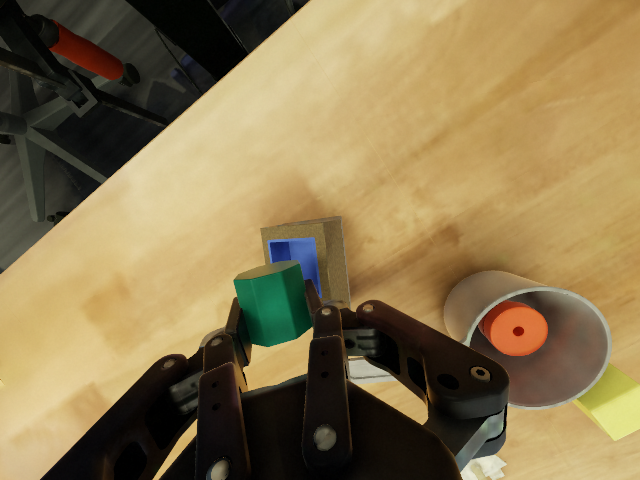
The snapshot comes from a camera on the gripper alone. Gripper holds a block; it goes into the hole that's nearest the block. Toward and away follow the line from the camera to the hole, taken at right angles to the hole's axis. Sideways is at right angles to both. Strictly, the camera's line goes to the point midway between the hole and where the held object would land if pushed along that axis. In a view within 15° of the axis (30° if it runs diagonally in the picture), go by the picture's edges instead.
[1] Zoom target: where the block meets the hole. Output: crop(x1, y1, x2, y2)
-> crop(220, 190, 410, 380)
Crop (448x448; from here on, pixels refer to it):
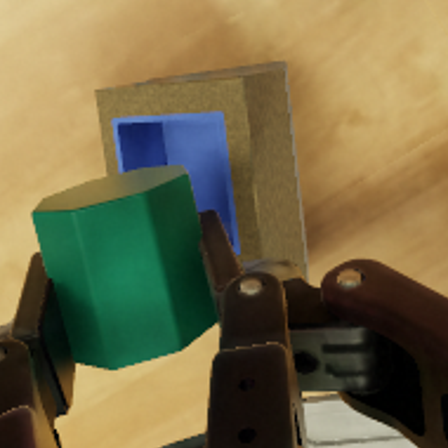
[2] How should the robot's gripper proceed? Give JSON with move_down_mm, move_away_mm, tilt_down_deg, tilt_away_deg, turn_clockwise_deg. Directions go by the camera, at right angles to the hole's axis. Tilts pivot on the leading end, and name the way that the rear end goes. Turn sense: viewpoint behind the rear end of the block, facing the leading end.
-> {"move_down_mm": -13.1, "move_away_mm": 8.4, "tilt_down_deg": -1, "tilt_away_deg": -6, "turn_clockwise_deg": 5}
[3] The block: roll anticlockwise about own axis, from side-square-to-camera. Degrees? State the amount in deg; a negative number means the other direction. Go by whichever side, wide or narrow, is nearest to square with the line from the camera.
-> -20
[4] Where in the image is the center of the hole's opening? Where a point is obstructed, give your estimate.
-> [172, 183]
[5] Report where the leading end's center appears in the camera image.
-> [178, 230]
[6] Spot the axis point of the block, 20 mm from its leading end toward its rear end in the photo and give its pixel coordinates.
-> [126, 259]
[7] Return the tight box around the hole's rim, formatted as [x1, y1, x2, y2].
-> [116, 118, 234, 248]
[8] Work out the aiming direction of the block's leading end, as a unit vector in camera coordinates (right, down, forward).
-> [0.58, -0.21, 0.79]
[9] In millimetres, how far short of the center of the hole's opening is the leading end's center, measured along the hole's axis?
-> 16 mm
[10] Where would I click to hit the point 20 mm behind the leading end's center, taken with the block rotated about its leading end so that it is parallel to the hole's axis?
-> [130, 256]
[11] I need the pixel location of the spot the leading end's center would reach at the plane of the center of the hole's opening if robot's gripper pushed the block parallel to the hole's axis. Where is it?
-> [210, 214]
